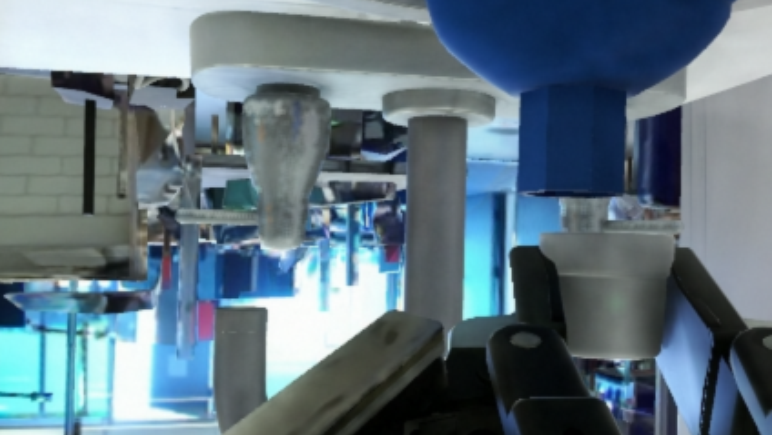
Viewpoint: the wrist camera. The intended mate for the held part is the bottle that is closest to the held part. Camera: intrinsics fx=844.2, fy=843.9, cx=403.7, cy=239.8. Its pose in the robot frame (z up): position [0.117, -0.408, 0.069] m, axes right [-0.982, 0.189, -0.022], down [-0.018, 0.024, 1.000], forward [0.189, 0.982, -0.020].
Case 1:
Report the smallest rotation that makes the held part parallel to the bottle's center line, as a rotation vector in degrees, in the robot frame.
[0, 0, 0]
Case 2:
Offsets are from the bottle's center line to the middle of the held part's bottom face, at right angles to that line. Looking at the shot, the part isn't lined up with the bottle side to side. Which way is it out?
Right
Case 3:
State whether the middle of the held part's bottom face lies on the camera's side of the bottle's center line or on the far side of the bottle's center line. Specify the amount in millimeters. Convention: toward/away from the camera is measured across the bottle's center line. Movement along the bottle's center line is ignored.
Unclear from this view: probably between 2.0 mm to the far side and 19.0 mm to the far side. A closer look or another angle would help.
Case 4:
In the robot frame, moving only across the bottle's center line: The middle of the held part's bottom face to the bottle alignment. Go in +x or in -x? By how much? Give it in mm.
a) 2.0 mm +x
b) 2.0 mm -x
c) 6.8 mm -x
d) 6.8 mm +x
d
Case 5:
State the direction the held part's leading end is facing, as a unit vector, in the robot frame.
[-0.01, -0.01, -1.00]
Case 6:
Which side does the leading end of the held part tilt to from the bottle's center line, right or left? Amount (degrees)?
0 degrees
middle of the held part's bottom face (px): (605, 234)
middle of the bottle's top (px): (570, 195)
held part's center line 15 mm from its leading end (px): (604, 311)
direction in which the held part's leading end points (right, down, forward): [0.03, -1.00, 0.01]
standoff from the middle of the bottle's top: 6.8 mm
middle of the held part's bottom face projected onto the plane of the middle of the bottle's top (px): (606, 198)
